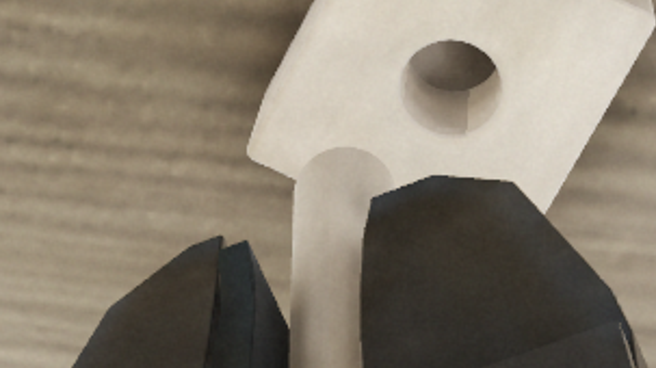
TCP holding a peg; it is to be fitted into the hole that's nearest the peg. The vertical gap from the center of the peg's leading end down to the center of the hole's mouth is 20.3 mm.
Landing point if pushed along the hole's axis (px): (360, 114)
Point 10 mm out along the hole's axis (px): (447, 125)
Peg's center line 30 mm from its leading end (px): (348, 344)
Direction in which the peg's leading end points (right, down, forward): [0.07, -0.36, 0.93]
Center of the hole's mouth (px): (450, 90)
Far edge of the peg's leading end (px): (338, 237)

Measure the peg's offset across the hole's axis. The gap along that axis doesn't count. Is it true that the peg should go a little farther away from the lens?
No

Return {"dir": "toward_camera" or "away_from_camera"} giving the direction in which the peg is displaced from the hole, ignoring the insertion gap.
{"dir": "away_from_camera"}
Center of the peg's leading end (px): (344, 190)
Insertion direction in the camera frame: [0.15, -0.34, 0.93]

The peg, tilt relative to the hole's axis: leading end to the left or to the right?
Left

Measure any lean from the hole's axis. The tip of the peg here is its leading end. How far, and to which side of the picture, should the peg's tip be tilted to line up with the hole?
5° to the right
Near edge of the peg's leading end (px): (351, 143)
